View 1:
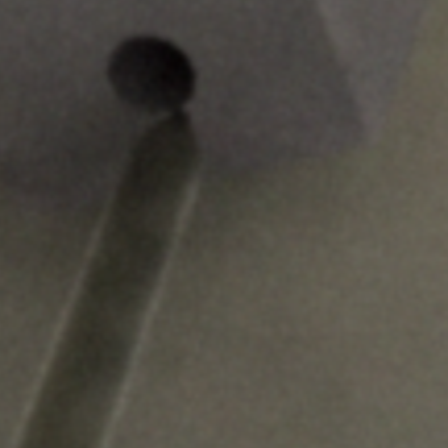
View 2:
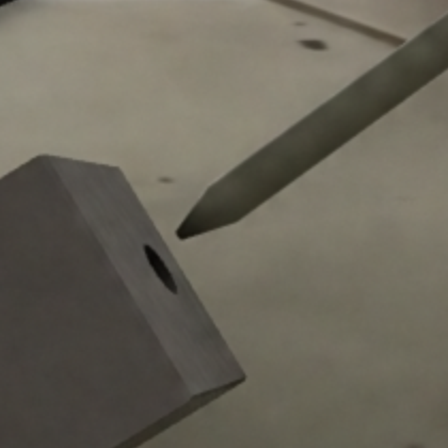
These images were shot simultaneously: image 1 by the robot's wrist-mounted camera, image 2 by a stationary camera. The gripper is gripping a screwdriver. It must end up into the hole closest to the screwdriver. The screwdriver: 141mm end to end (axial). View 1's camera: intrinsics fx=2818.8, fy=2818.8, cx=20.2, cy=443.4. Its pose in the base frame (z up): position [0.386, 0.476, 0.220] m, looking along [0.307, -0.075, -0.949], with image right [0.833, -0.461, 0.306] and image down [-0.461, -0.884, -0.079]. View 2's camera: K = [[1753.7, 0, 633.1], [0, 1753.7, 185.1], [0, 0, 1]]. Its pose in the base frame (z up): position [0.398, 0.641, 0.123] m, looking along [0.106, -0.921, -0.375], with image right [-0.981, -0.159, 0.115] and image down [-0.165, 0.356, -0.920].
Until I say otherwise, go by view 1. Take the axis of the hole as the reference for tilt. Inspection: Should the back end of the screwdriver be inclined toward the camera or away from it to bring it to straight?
The back end should be inclined 4° away from the camera.
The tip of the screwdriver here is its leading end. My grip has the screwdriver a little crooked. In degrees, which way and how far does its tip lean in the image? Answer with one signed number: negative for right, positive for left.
2°
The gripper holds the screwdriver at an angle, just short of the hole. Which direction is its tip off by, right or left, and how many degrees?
Left, 2 degrees
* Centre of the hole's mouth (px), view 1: (151, 75)
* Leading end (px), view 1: (181, 116)
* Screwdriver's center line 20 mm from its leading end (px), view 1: (123, 272)
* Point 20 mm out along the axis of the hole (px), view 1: (73, 236)
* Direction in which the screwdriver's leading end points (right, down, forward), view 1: [0.23, -0.58, 0.78]
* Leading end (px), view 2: (178, 236)
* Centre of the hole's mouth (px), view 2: (160, 269)
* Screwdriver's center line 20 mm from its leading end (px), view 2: (328, 127)
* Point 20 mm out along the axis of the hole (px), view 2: (321, 170)
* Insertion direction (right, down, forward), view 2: [-0.85, 0.52, -0.03]
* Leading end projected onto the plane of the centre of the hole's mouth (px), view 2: (154, 250)
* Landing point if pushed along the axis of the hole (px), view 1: (191, 93)
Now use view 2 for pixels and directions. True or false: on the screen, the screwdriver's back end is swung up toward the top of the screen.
True
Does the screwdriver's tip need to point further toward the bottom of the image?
No
